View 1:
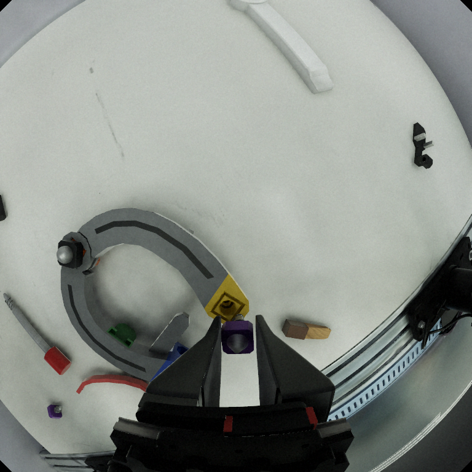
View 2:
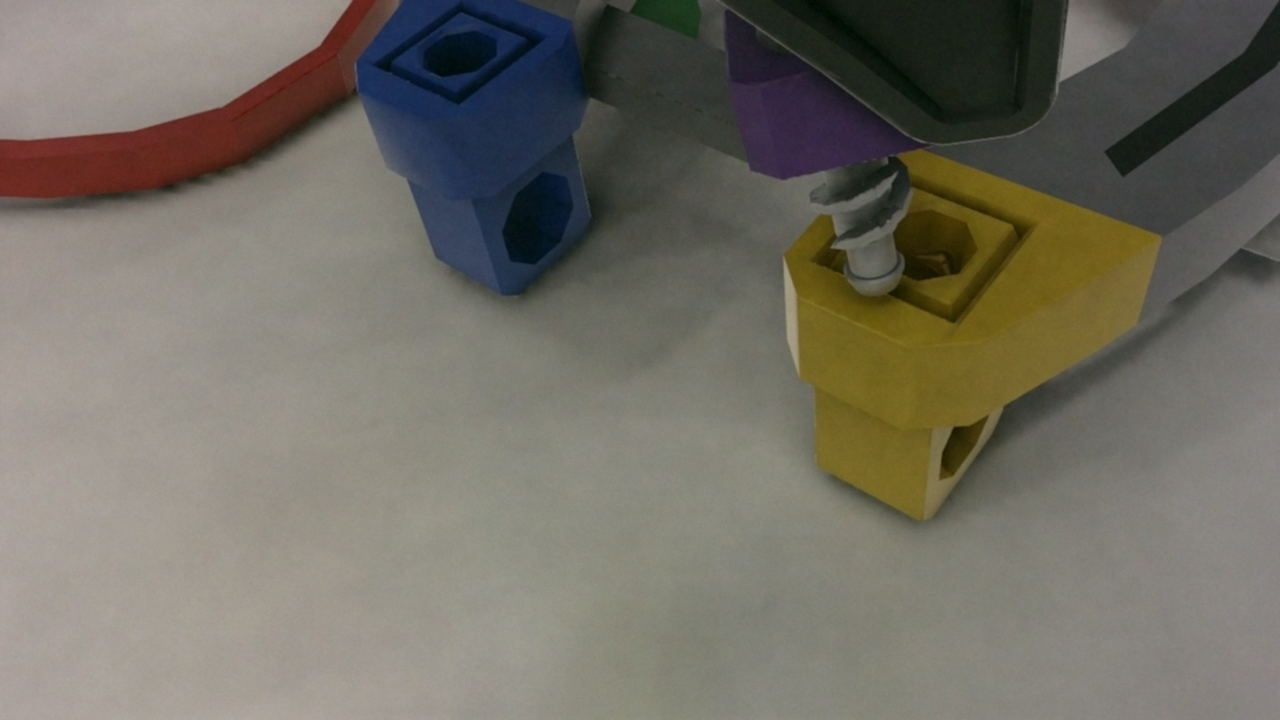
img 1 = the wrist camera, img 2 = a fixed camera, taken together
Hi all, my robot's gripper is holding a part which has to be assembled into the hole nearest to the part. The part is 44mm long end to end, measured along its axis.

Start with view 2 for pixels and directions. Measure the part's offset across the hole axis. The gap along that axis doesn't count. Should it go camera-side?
No.
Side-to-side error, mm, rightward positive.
-5.3 mm
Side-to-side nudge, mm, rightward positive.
5.3 mm
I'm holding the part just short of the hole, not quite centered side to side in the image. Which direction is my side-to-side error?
Leftward.
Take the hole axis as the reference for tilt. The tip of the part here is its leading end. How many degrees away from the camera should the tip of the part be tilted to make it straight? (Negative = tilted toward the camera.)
7°
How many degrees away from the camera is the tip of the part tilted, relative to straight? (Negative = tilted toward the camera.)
-7°
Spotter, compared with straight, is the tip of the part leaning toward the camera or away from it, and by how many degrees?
Toward the camera, 7°
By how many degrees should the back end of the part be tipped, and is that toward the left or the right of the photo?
10°, toward the right.
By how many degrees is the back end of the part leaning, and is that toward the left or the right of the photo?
10°, toward the left.
